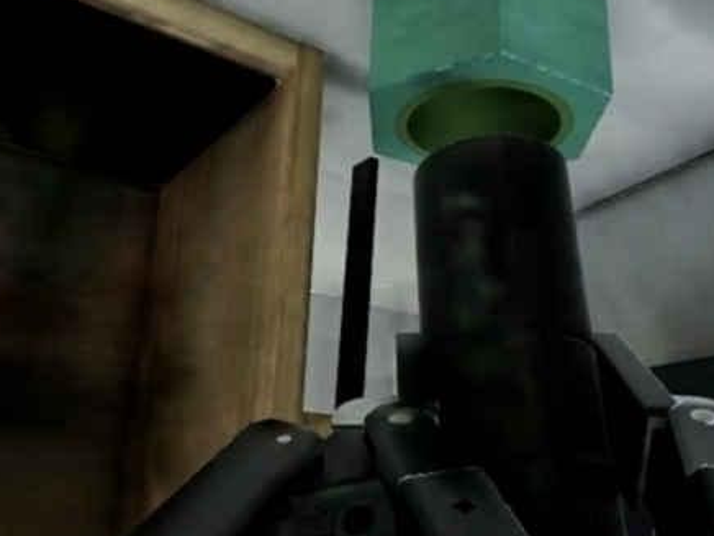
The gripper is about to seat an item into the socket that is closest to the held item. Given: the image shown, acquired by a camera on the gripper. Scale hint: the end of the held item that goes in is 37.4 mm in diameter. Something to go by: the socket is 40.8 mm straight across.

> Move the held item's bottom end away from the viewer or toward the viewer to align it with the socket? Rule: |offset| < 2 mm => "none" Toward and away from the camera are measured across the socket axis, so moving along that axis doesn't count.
away
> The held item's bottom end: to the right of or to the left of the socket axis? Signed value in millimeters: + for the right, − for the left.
1.5
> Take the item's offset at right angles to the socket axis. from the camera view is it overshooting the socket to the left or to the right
to the right
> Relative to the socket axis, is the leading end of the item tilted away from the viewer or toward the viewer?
away
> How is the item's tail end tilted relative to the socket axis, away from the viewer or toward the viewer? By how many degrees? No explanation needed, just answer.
toward, 6°
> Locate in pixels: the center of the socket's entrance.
[482, 127]
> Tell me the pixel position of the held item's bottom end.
[489, 176]
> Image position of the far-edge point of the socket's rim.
[483, 161]
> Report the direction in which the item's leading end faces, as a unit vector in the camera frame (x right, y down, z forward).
[-0.03, -0.91, 0.41]
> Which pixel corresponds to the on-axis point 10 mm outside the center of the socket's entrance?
[483, 161]
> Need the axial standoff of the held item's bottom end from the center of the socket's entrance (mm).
19.1 mm
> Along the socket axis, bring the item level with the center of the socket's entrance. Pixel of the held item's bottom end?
[488, 107]
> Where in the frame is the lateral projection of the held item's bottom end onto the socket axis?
[483, 193]
